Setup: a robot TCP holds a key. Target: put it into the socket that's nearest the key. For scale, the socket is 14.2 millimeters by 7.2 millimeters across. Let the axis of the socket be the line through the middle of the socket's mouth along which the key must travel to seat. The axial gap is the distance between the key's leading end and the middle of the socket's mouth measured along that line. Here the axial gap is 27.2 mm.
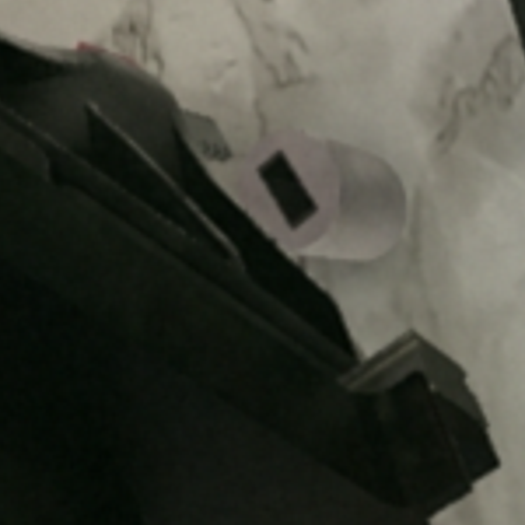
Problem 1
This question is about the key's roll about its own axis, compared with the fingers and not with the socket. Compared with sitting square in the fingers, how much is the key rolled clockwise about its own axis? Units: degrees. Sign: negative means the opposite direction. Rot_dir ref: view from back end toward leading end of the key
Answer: -1
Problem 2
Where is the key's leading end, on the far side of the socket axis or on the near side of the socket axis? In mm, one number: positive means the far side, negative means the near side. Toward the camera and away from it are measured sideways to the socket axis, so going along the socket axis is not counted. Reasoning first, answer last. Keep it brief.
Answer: Leading end at (225, 142), socket at (286, 188)
Gap along the axis ≈ 27.2 mm
Pushed straight in, it lands at (286, 158)
Its miss has a component of 5.3 px to the far side
Scale that way ≈ 3.83 px/mm
Offset = 5.3 / 3.83 = 1.4 mm
Answer: +1.4
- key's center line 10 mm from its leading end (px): (200, 135)
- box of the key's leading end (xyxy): [211, 121, 239, 163]
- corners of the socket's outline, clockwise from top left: (260, 172), (281, 154), (314, 206), (291, 224)
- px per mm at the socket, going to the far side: 3.9
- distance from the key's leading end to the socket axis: 6.9 mm
